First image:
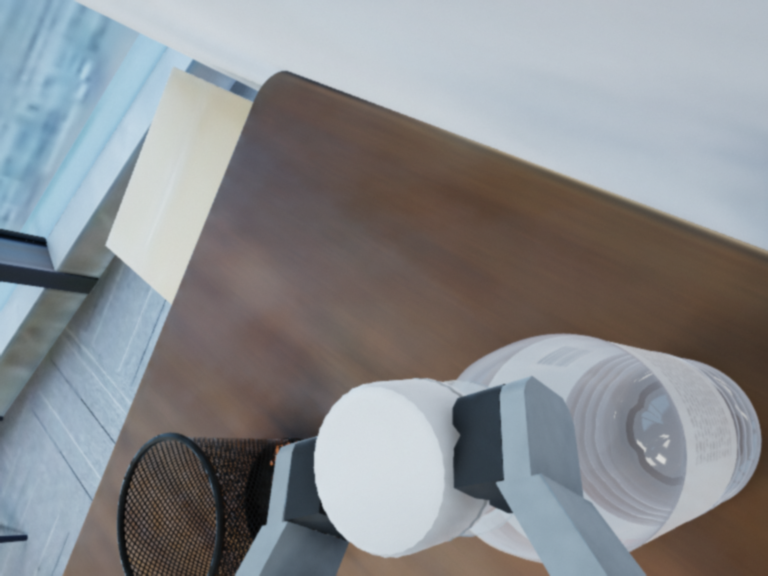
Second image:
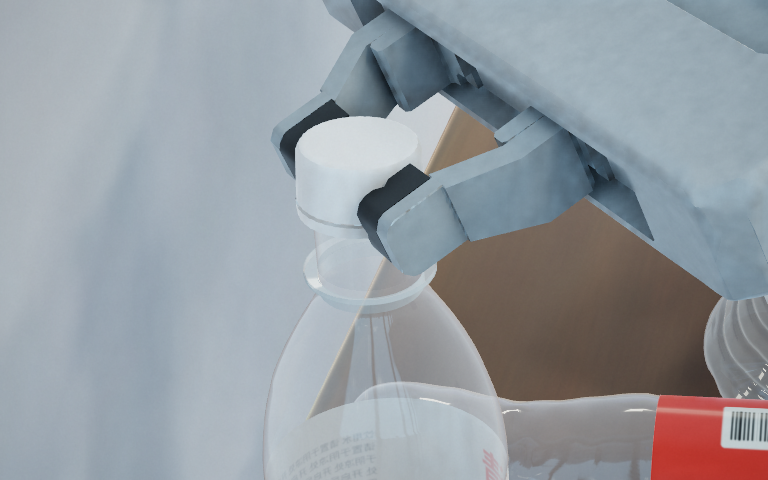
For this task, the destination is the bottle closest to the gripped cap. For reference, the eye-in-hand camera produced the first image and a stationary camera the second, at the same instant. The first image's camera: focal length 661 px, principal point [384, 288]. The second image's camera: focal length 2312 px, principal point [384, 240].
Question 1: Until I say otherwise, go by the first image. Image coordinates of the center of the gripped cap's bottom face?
[429, 457]
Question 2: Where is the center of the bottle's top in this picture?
[456, 456]
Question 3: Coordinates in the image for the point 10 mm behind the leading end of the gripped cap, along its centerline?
[400, 463]
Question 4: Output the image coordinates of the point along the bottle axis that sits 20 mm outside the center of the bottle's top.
[402, 462]
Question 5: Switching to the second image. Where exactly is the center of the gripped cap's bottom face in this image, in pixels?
[360, 208]
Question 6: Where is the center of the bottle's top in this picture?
[369, 262]
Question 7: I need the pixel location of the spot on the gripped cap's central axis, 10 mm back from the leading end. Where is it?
[359, 172]
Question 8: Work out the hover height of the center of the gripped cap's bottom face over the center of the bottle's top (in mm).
14.3 mm
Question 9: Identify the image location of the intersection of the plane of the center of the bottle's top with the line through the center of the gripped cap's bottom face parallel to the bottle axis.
[364, 258]
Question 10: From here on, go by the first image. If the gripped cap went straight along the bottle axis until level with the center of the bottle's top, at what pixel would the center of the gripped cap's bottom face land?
[466, 453]
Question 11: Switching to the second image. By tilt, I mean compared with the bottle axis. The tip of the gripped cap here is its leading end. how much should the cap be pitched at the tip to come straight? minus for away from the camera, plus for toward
-2.1°
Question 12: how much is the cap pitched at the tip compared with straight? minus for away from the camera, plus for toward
+2.1°
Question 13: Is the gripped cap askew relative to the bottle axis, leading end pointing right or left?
left
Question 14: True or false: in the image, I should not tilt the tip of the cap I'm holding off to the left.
True
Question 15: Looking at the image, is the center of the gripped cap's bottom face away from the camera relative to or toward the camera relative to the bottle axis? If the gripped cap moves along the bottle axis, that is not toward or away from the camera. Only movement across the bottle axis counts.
away
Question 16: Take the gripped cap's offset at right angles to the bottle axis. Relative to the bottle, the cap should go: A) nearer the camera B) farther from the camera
A
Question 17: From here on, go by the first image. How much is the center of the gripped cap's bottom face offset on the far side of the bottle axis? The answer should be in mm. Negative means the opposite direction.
-2.5
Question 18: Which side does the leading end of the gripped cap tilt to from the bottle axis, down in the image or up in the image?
up
